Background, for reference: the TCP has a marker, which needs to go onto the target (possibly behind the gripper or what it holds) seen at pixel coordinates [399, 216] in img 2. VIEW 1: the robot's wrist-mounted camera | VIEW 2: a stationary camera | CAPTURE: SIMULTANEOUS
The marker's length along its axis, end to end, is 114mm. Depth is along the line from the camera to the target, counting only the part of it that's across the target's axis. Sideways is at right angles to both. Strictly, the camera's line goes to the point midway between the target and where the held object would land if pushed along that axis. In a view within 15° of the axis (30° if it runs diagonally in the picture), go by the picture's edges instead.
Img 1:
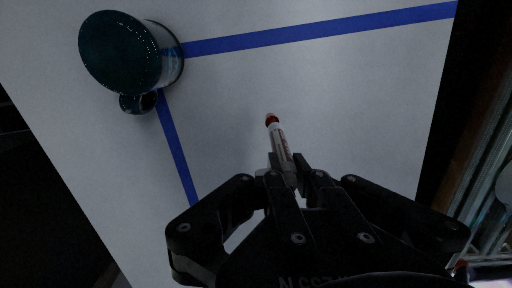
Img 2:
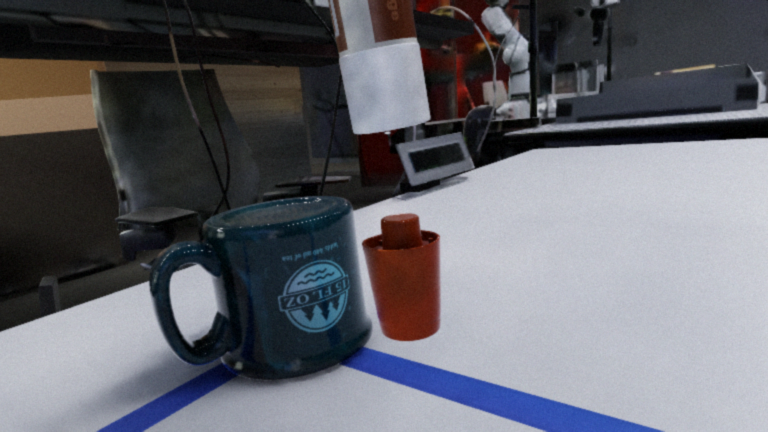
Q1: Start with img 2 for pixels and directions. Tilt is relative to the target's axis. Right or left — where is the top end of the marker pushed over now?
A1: It is pushed over to the left.
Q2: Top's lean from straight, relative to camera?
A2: 3° toward the camera.
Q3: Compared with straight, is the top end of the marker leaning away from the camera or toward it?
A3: Toward
